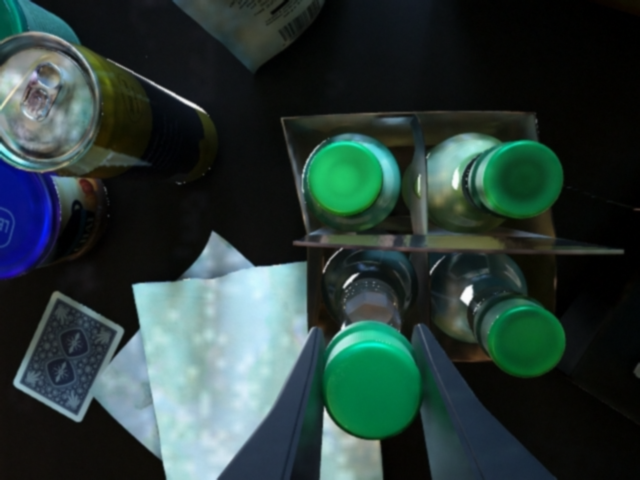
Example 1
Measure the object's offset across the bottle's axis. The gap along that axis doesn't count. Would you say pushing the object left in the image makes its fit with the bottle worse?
Yes
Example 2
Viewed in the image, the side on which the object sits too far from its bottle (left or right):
Left
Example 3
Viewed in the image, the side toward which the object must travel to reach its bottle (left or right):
Right
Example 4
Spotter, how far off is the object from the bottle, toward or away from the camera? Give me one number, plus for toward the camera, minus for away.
-2 mm
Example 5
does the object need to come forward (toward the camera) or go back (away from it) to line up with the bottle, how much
forward, 2 mm
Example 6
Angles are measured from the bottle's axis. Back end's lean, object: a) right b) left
a
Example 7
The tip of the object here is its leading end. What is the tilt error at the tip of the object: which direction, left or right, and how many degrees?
Left, 1.5°
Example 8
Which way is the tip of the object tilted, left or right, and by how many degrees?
Left, 1.5 degrees
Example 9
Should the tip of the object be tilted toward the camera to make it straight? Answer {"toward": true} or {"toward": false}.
{"toward": true}
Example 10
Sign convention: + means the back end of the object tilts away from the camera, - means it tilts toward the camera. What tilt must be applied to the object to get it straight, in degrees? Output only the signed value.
+2.2
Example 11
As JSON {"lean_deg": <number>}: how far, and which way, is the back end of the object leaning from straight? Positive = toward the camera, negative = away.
{"lean_deg": 2.2}
